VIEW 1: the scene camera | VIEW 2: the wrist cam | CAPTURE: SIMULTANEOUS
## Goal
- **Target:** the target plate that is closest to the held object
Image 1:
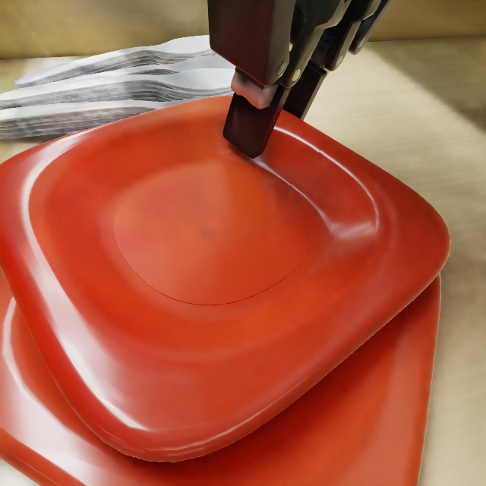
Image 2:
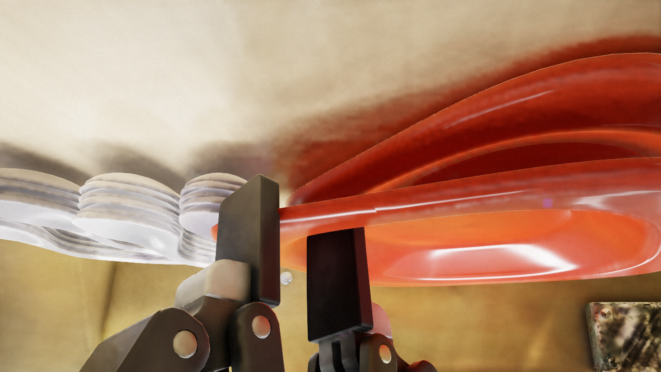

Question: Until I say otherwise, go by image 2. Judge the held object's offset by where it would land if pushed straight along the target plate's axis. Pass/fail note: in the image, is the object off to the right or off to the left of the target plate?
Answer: Off to the left
